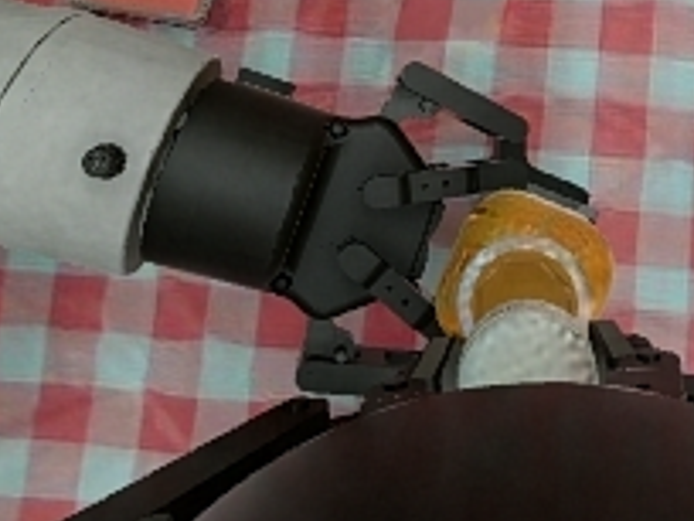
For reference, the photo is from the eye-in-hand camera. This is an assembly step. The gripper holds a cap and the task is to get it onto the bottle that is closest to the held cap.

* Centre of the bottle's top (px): (524, 310)
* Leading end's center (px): (527, 366)
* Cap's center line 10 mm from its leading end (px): (527, 381)
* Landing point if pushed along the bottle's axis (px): (527, 349)
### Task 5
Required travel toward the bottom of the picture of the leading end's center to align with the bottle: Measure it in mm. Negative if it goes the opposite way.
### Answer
-11
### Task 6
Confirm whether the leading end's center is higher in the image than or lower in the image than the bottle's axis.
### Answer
Lower
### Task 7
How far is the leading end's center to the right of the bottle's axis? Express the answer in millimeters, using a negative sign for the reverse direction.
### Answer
1
